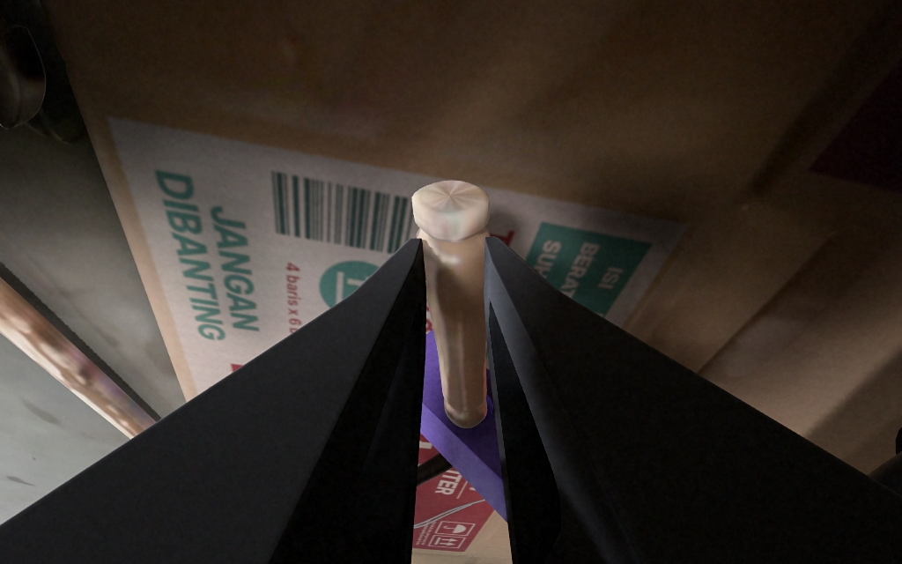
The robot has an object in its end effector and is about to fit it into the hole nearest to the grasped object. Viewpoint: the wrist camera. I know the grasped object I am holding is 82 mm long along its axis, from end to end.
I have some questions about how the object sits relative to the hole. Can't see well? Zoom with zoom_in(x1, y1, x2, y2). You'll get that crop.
zoom_in(370, 280, 560, 470)
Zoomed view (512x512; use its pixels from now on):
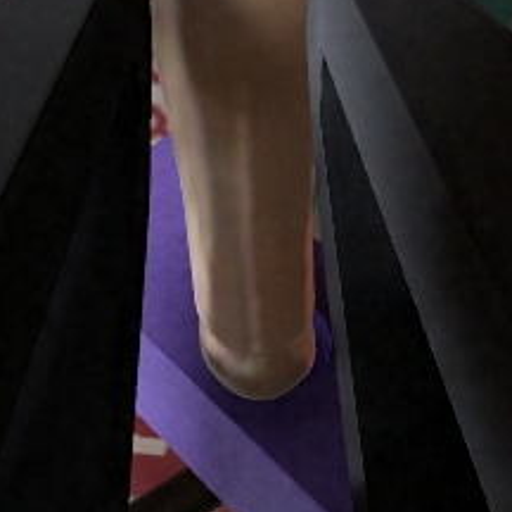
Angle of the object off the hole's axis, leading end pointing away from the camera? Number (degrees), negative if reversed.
0
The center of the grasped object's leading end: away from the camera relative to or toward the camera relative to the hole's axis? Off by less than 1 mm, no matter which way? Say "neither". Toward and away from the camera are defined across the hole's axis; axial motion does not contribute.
toward
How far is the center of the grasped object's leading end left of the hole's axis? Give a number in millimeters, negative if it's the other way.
2.1
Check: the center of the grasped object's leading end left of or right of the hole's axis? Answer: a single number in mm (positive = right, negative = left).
-2.1
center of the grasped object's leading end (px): [257, 348]
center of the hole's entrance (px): [272, 337]
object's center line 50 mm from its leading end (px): [236, 65]
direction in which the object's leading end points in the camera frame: [0.07, 0.76, 0.64]
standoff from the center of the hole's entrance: 1.9 mm
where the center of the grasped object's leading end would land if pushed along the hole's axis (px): [258, 356]
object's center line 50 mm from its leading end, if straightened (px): [226, 64]
